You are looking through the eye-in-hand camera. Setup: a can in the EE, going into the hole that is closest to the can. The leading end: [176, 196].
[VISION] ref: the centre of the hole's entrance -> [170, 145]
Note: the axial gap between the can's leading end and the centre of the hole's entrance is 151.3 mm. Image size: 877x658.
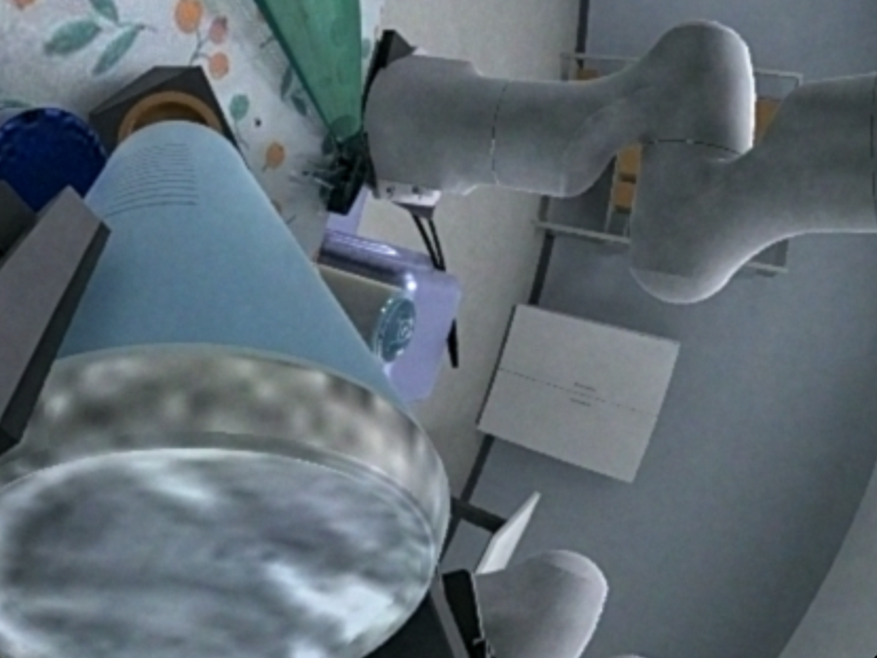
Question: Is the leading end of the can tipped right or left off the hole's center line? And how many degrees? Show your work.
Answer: Leading end at [176, 196]
50 mm back along its center line: [176, 249]
If it were straight, that would be at [180, 236]
The difference has a component of 3.7 px left
At about 4.05 px/mm, that's 3.7 / 4.05 = 0.9 mm
Its tail end leans asin(0.9 / 50) = 1° that way, so its leading end points right
=> right, 1 degree
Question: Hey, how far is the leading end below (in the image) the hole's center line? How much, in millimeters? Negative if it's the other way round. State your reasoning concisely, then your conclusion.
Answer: Leading end at [176, 196], hole at [170, 145]
Gap along the axis ≈ 151.3 mm
Pushed straight in, it lands at [171, 146]
Its miss has a component of 1.0 px down in the image
Scale that way ≈ 1.66 px/mm
Offset = 1.0 / 1.66 = 0.6 mm
=> 0.6
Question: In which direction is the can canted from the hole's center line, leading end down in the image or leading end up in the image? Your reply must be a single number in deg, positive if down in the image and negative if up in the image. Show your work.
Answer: Leading end at [176, 196]
50 mm back along its center line: [176, 249]
If it were straight, that would be at [180, 236]
The difference has a component of 13.5 px down in the image
At about 3.88 px/mm, that's 13.5 / 3.88 = 3.5 mm
Its tail end leans asin(3.5 / 50) = 4° that way, so its leading end points up in the image
=> -4
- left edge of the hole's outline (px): [127, 146]
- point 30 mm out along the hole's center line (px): [171, 151]
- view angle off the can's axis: 15 degrees
